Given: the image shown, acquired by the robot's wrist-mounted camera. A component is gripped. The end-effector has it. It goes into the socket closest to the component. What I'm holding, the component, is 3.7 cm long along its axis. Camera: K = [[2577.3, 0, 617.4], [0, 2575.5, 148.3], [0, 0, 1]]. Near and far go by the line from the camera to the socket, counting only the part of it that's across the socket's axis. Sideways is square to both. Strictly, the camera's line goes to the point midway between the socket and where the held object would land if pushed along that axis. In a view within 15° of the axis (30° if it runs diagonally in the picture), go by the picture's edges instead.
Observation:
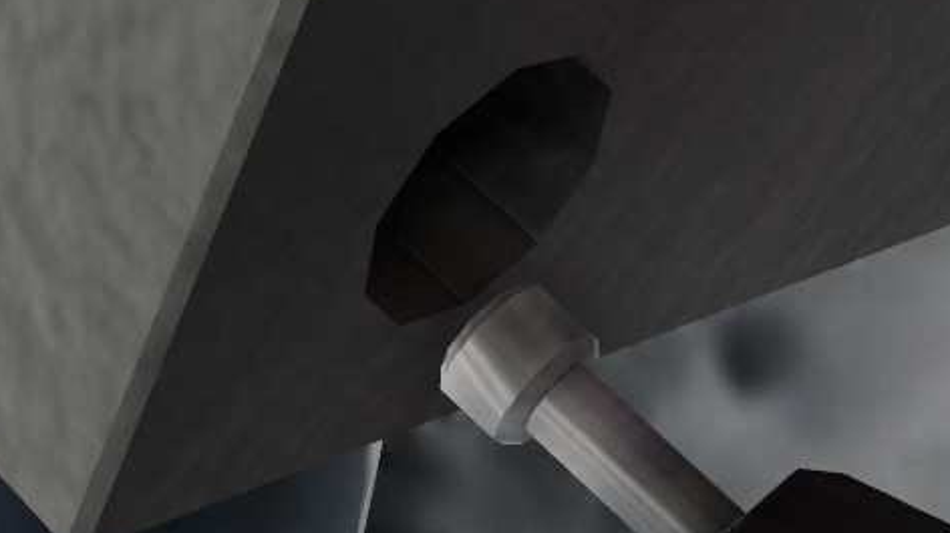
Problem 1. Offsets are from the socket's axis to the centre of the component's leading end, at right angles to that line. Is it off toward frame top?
No
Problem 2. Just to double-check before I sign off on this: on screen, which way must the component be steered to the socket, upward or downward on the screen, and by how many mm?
Upward, 3 mm
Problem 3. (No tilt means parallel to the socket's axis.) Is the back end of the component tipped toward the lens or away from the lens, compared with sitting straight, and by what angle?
Away from the lens, 8°
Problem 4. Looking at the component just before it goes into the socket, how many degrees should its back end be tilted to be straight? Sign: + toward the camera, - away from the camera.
+8°
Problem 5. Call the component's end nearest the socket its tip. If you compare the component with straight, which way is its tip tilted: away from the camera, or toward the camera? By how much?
Toward the camera, 8 degrees
